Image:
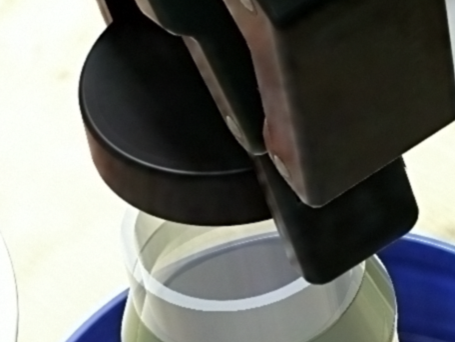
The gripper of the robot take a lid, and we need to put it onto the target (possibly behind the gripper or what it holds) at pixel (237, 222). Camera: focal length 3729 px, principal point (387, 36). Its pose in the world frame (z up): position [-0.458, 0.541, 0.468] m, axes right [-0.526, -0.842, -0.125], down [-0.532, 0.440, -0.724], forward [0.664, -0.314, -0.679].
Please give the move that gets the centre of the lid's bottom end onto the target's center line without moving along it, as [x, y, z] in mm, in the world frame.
[2.5, 3.2, 0.0]
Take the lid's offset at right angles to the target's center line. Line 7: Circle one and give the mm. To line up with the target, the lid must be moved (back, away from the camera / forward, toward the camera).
Back, away from the camera, 1.2 mm
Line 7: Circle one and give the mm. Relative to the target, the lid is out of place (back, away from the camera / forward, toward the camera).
Forward, toward the camera, 1.2 mm
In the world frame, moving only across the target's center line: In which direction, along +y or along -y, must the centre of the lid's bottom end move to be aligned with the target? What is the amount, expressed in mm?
3.2 mm +y
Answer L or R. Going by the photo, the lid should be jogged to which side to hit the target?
L
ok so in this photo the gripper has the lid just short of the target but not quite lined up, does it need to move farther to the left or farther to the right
farther to the left
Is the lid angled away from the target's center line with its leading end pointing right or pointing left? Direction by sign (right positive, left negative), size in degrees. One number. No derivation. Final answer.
0.1
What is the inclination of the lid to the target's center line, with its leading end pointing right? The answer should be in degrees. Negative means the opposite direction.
0.1
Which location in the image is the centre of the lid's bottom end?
(238, 118)
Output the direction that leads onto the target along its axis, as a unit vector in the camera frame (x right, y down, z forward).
[0.12, 0.72, 0.68]
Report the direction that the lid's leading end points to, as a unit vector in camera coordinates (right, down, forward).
[0.13, 0.73, 0.67]
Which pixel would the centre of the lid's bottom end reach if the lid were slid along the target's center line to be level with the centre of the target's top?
(261, 222)
